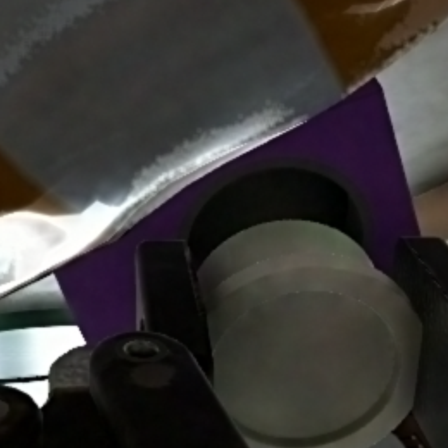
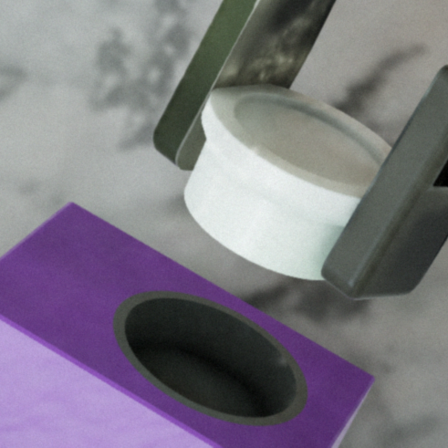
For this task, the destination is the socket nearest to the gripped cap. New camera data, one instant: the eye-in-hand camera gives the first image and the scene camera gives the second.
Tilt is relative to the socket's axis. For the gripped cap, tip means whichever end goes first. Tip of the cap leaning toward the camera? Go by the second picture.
Yes
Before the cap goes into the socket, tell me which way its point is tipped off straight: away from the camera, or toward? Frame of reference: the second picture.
Toward
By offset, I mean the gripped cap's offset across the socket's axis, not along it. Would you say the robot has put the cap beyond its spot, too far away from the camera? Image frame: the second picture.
Yes
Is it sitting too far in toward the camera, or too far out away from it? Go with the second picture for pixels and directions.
Too far out away from it
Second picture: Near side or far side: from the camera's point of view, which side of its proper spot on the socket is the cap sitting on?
Far side
